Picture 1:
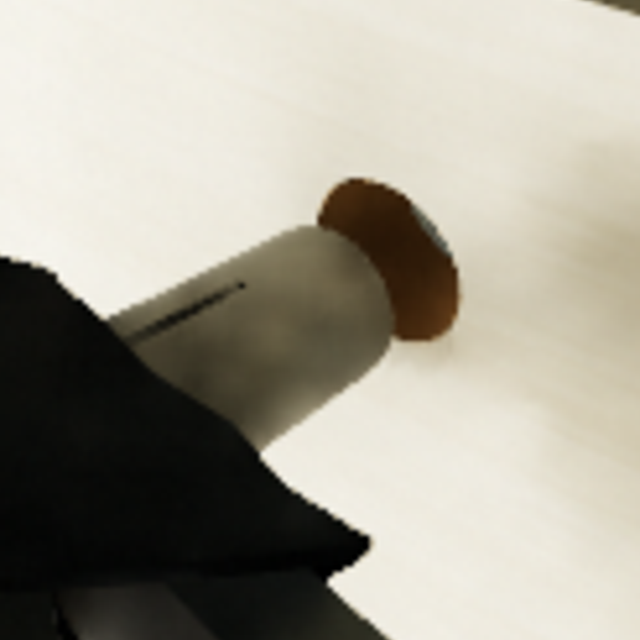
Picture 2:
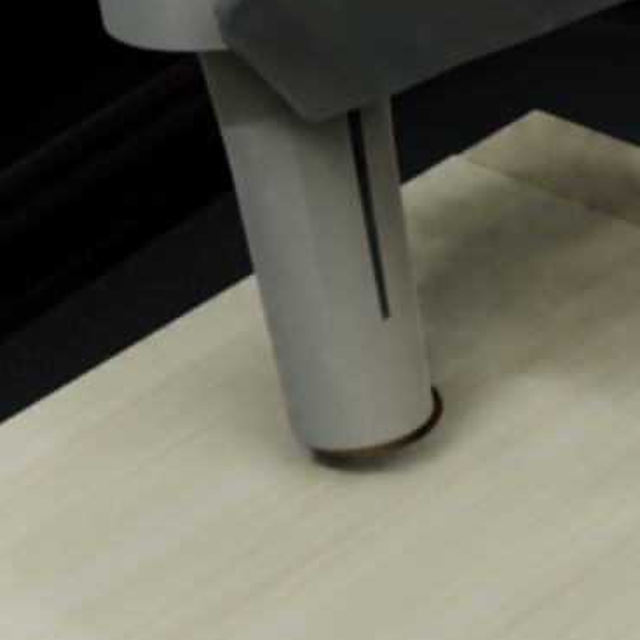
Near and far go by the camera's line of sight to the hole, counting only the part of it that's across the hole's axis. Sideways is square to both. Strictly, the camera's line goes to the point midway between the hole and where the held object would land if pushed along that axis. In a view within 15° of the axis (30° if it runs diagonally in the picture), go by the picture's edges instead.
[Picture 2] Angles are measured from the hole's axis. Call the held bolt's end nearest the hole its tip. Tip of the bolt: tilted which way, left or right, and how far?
2° to the right
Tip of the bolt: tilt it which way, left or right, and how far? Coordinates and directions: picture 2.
2° to the left
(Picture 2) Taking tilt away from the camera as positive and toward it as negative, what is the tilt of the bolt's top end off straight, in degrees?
+10°
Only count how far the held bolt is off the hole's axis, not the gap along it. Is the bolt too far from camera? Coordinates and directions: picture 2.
No
